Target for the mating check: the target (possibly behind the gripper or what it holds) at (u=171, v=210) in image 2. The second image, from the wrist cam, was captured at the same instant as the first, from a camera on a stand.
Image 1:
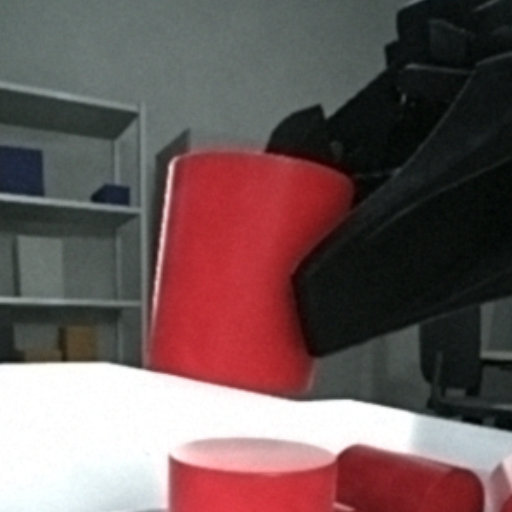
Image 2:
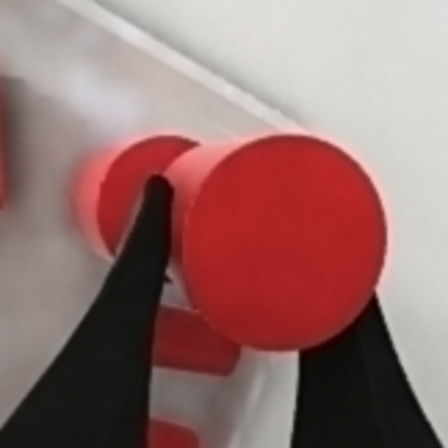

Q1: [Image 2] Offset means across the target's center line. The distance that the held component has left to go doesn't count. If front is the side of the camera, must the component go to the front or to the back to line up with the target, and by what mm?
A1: To the front, 10.3 mm.

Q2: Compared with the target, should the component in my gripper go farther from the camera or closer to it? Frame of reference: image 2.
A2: It should go closer to the camera.

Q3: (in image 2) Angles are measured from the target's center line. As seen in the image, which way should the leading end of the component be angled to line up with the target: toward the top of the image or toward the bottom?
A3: bottom

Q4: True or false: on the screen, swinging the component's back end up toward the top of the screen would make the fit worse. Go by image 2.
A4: False

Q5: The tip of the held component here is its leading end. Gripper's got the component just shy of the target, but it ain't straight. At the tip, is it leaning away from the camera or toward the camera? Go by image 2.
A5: Away

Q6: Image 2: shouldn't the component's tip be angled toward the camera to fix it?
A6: yes
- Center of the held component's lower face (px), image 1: (227, 375)
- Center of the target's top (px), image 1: (250, 451)
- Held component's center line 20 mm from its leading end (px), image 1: (240, 300)
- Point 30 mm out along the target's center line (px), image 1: (255, 336)
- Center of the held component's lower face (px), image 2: (227, 221)
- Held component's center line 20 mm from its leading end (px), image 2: (248, 230)
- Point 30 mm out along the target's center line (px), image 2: (208, 216)
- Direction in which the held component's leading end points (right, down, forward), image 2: [-0.31, -0.16, 0.94]
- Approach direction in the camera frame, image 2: [-0.45, -0.13, 0.89]
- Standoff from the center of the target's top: 19.6 mm
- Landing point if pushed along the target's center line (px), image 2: (202, 217)
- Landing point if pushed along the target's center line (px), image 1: (225, 445)

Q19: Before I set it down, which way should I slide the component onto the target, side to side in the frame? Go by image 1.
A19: Right
